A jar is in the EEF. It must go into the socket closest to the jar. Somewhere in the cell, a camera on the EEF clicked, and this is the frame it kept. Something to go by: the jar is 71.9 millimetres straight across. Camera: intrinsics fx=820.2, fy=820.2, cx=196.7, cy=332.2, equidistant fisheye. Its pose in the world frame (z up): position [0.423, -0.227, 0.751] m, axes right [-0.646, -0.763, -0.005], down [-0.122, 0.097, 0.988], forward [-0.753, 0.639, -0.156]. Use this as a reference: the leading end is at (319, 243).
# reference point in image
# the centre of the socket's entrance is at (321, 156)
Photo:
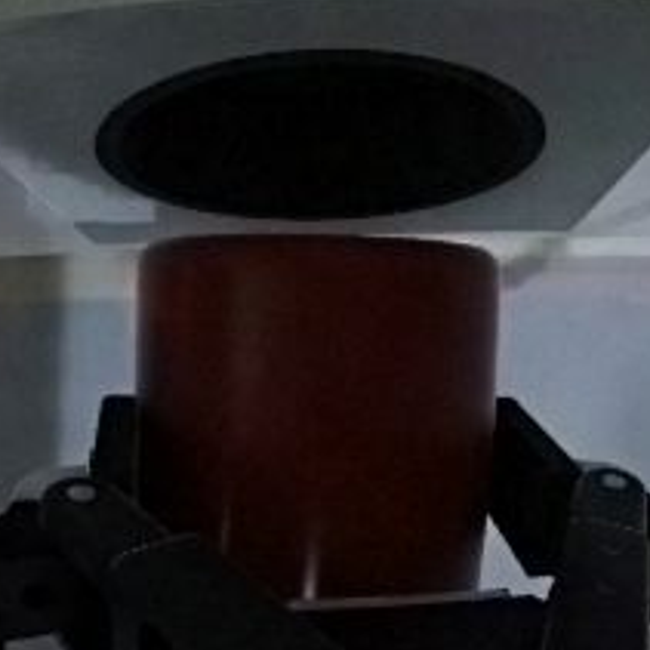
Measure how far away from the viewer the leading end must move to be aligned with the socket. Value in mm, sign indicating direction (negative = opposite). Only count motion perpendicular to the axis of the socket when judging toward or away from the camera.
-17.3
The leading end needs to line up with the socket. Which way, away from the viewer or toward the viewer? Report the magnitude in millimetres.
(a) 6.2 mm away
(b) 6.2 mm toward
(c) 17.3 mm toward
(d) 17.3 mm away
c
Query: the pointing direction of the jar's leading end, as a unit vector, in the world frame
[0.16, -0.15, -0.98]
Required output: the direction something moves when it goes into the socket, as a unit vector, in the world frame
[0.00, 0.00, -1.00]
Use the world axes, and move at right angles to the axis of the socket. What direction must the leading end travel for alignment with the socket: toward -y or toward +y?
-y
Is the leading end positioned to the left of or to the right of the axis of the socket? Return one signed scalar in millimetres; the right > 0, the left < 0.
-1.0
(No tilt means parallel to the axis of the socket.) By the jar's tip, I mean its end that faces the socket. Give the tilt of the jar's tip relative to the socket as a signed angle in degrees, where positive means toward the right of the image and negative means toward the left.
+2.7°
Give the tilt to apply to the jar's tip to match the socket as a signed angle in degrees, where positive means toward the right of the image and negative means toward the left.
-2.7°
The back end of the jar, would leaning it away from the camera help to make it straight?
No
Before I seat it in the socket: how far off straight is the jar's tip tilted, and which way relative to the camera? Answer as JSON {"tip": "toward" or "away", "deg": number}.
{"tip": "toward", "deg": 12.4}
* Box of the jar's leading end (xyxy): [144, 232, 492, 251]
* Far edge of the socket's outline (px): (322, 215)
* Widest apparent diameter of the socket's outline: 404 px
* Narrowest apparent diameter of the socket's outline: 151 px
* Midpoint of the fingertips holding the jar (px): (307, 425)
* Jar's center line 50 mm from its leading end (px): (311, 491)
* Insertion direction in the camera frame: [0.00, -0.99, 0.16]
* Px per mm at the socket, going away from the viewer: 2.0
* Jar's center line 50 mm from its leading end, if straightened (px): (322, 499)
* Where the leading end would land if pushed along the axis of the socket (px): (317, 187)
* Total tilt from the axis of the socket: 12.7°
